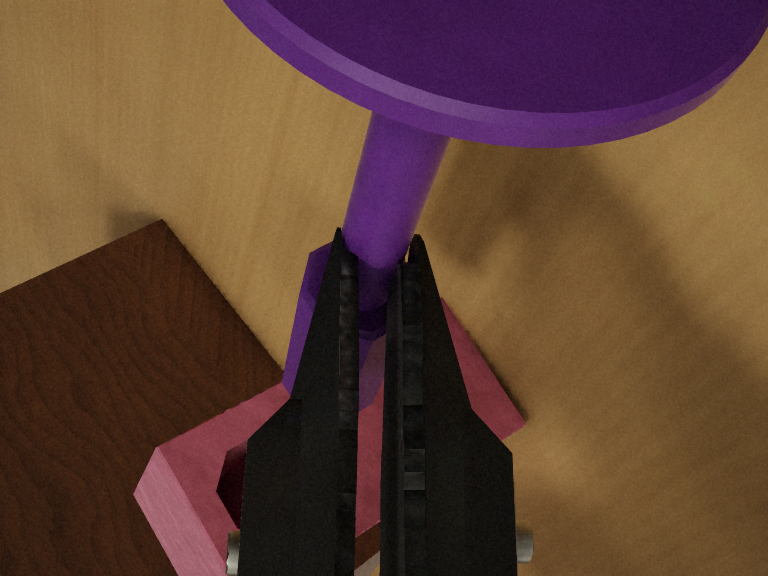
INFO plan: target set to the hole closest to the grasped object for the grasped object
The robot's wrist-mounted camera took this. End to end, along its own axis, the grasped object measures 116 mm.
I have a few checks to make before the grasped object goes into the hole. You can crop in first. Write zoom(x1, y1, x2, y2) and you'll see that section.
zoom(130, 140, 550, 560)
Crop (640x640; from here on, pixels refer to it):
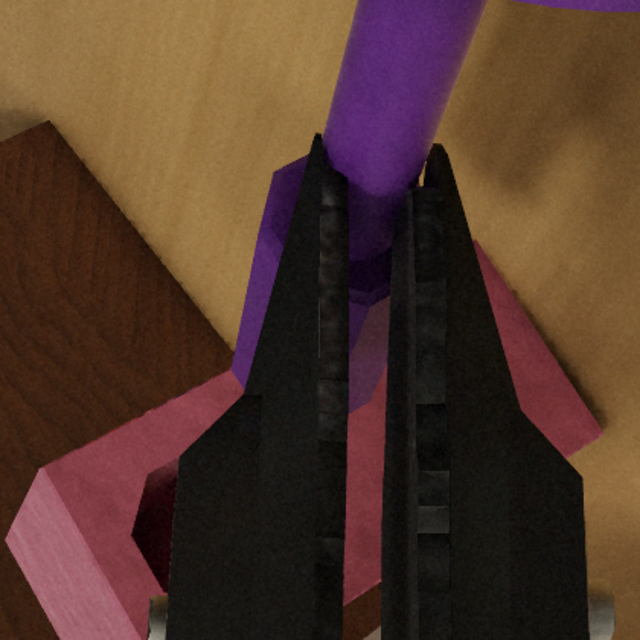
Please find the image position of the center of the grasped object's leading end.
[305, 362]
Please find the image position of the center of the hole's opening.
[213, 524]
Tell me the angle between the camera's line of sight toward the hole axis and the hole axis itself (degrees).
19°
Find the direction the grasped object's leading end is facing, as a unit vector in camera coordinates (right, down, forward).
[-0.17, 0.46, 0.87]
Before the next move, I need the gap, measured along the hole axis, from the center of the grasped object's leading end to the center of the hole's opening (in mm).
31.2 mm
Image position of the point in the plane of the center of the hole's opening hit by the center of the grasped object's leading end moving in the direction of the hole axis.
[244, 432]
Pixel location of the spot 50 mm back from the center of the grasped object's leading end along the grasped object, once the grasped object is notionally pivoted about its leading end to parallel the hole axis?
[453, 193]
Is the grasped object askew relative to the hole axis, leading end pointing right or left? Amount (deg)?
Right, 10°
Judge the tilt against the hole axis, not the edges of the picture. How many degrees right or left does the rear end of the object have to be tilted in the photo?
10° right.
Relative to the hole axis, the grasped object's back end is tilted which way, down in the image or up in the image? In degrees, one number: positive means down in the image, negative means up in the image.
-2
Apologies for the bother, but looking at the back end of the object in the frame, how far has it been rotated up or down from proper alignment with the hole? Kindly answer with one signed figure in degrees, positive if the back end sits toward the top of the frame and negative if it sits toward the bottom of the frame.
+2°
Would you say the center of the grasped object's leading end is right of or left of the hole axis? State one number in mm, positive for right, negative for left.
3.9
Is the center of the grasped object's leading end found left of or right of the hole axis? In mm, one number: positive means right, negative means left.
3.9
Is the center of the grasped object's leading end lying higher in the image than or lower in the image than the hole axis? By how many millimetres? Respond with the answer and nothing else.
Higher, 14.1 mm
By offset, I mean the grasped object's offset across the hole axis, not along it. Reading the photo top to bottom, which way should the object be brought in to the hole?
Toward the bottom
